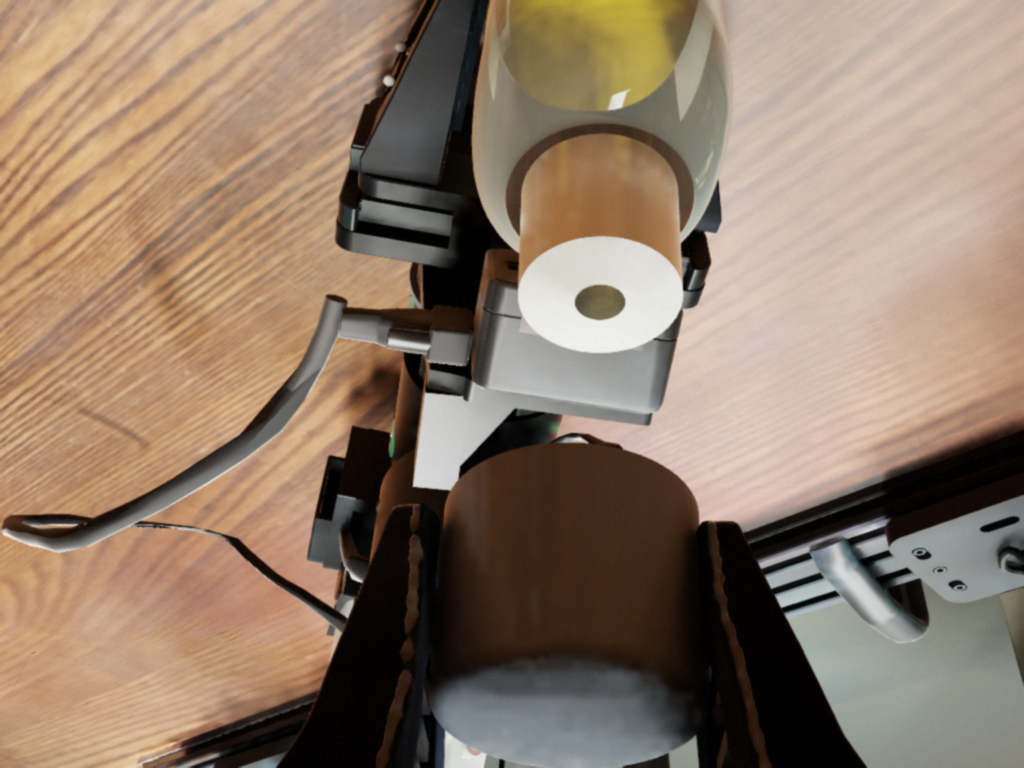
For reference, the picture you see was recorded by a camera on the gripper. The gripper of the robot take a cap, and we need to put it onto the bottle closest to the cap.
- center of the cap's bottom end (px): (570, 520)
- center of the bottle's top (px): (600, 302)
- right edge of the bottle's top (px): (684, 302)
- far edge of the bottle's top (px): (599, 357)
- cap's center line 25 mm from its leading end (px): (568, 708)
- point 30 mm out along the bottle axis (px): (600, 456)
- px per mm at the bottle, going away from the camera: 4.4
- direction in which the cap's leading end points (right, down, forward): [0.05, -0.75, 0.66]
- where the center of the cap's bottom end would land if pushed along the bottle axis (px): (574, 275)
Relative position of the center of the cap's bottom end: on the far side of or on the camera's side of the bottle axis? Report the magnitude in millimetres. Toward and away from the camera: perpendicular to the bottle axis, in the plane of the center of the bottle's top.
camera's side, 6.0 mm
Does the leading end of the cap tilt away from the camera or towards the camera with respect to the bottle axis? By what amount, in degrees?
away, 1°
